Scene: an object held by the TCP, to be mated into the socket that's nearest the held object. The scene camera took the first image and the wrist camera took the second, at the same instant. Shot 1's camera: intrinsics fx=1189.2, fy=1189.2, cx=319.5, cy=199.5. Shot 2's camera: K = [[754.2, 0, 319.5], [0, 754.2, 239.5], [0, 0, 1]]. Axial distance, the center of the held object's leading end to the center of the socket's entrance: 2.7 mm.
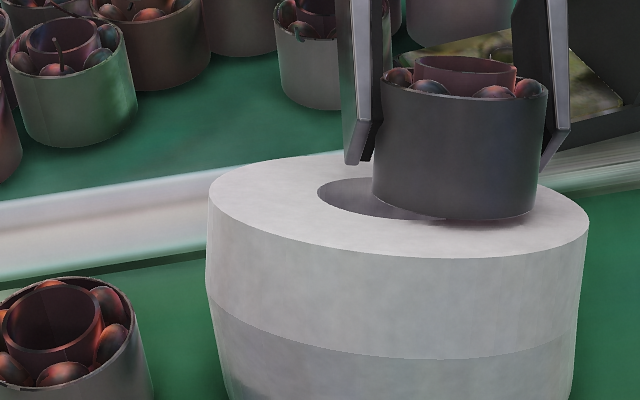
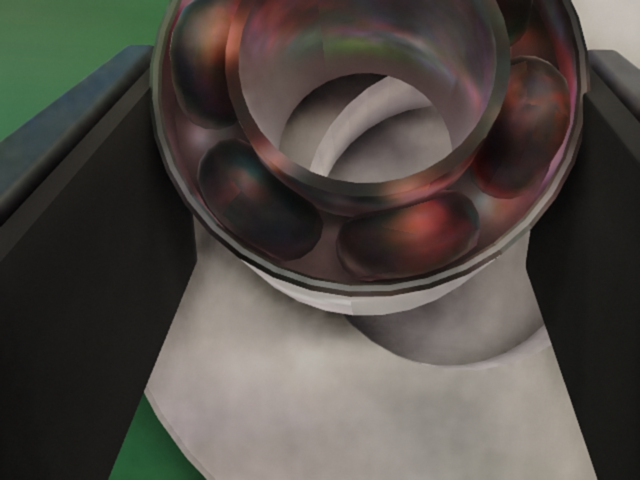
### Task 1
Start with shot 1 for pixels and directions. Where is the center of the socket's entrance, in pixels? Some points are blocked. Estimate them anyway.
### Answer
[397, 197]
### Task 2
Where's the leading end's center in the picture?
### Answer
[452, 196]
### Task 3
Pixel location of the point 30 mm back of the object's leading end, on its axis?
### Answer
[462, 89]
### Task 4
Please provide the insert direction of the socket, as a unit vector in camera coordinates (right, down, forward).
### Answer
[-0.06, 0.96, 0.26]
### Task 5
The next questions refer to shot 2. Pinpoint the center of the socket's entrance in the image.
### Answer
[460, 210]
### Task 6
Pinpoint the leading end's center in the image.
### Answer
[364, 158]
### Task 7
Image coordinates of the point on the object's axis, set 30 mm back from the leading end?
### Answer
[365, 83]
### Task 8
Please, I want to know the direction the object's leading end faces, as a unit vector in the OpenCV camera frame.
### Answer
[0.05, 0.16, 0.99]
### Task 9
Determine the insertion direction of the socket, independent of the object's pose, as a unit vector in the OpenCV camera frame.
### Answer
[0.06, 0.14, 0.99]
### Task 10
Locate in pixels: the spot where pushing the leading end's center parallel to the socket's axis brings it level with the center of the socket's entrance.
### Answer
[364, 163]
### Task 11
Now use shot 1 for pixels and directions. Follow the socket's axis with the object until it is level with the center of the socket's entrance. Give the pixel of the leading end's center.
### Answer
[451, 205]
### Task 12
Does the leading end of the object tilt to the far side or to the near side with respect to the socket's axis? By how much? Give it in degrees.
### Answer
Far side, 1°
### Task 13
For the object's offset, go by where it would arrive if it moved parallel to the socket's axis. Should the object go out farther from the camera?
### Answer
Yes
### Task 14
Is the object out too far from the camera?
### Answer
No
